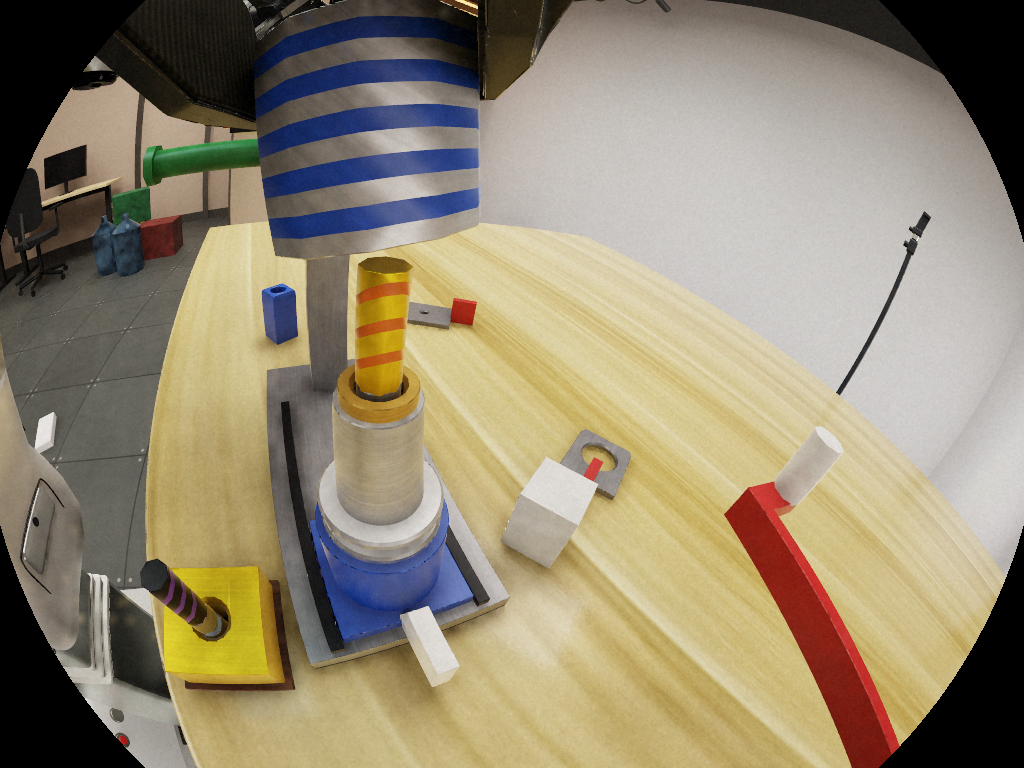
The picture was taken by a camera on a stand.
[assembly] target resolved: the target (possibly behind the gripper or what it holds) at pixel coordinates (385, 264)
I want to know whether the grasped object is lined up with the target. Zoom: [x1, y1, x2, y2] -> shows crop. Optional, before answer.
[250, 10, 540, 300]
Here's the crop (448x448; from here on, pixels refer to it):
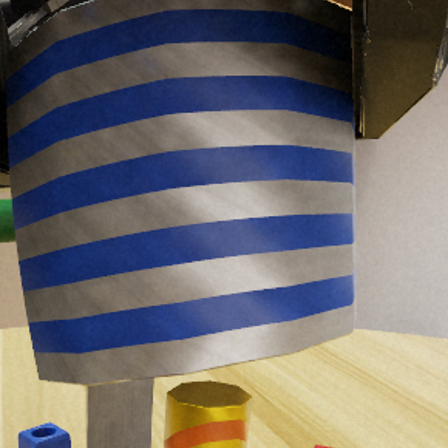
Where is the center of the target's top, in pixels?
[210, 393]
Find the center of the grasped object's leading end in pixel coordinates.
[196, 335]
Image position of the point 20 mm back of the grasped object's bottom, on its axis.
[185, 200]
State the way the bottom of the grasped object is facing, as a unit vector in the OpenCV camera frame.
[-0.01, 0.81, 0.59]
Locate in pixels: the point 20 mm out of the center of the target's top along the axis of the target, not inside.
[228, 250]
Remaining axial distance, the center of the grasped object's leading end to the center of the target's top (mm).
6.7 mm
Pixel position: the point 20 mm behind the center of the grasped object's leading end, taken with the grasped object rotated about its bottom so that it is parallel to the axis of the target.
[216, 199]
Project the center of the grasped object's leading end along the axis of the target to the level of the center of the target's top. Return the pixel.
[192, 378]
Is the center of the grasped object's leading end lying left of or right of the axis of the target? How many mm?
2.8 mm left
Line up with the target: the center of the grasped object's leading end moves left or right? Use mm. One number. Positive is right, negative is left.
+2.8
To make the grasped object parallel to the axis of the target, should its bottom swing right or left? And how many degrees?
12° left
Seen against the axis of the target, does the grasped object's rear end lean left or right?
left
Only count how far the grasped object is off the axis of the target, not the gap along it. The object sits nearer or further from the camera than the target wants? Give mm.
Further, 6.3 mm.
